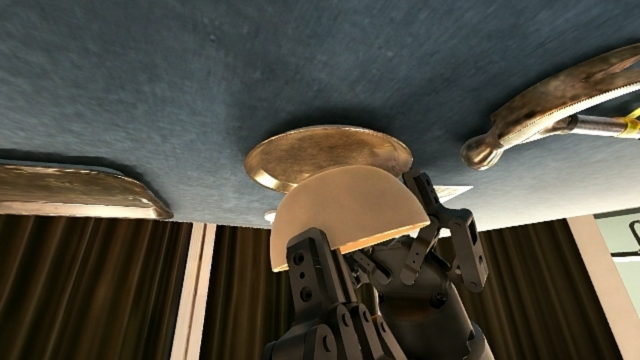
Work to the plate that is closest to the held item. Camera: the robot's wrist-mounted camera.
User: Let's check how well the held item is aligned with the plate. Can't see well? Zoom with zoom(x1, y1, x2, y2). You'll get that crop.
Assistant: zoom(150, 0, 510, 360)
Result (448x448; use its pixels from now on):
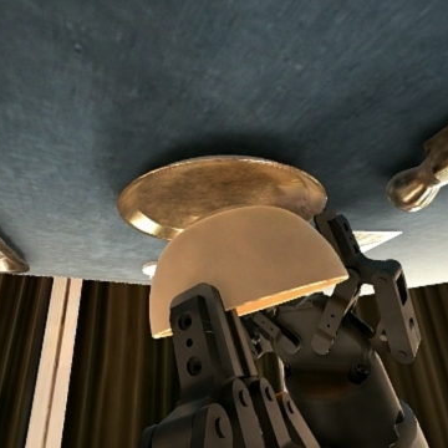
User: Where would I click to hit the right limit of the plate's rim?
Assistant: (318, 210)
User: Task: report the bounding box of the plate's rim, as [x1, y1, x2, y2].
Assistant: [123, 162, 320, 243]
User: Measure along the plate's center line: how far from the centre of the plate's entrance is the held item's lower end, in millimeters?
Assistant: 9.3 mm
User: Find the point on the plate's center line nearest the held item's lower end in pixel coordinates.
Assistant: (222, 227)
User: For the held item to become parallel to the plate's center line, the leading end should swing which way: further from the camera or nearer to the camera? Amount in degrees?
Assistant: 2 deg further
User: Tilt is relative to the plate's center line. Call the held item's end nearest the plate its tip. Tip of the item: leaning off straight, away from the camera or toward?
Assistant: Toward
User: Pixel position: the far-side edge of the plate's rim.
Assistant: (223, 244)
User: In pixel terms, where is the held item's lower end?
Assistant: (222, 222)
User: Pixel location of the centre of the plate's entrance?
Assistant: (221, 214)
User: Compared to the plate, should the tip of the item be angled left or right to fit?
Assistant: Right.
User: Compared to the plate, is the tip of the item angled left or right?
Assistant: Left.
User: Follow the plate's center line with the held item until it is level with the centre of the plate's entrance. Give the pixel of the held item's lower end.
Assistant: (222, 209)
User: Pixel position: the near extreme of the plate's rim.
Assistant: (219, 161)
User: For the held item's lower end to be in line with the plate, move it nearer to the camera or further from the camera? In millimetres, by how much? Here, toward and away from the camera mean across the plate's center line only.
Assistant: 9.2 mm further
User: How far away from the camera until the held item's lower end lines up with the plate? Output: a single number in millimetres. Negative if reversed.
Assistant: 9.2
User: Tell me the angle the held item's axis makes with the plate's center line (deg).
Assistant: 15
